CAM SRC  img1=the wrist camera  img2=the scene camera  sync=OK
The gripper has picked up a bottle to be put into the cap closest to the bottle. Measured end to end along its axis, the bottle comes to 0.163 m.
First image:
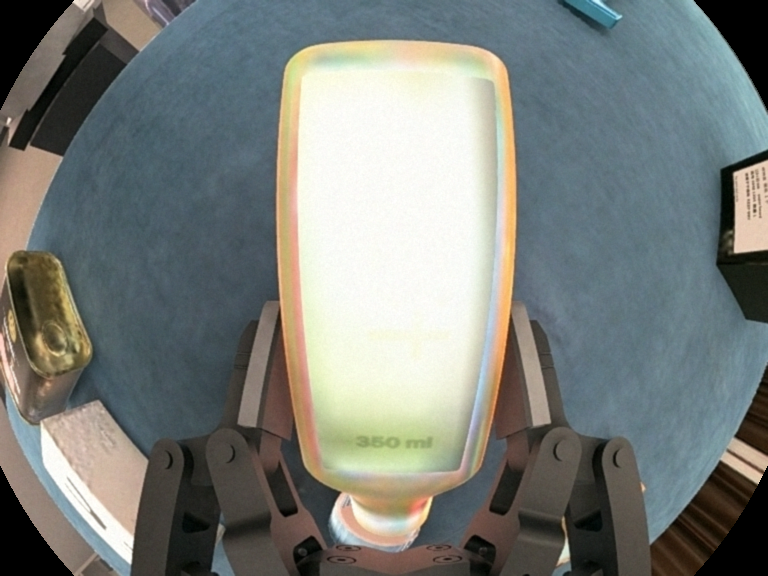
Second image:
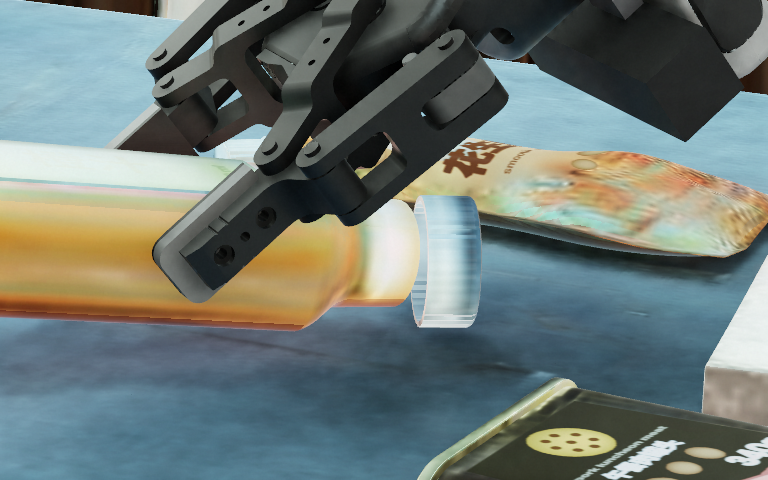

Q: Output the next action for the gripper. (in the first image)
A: Swing the bottle's tail end 15° right and 15° to the far side, pivoting on its leading end. Move the bottle 3.1 mm left. Then push it straight in.
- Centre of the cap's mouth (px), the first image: (379, 513)
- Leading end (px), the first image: (390, 506)
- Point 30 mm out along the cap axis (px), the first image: (403, 468)
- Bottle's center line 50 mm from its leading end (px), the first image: (393, 423)
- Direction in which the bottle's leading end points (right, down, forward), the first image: [0.00, 0.98, 0.20]
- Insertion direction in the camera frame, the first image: [-0.33, 0.94, 0.05]
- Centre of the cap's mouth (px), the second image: (419, 261)
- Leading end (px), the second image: (394, 253)
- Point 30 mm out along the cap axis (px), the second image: (321, 260)
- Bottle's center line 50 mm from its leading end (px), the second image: (247, 243)
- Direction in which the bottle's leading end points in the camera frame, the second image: [0.88, 0.06, 0.47]
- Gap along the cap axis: 7.5 mm
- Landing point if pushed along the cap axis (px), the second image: (418, 253)
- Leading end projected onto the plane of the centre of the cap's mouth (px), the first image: (385, 516)
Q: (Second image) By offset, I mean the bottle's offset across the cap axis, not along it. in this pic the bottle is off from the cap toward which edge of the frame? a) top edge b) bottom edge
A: a
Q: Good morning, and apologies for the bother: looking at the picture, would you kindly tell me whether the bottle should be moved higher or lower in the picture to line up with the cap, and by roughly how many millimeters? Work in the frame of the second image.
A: Lower, by 2.3 mm
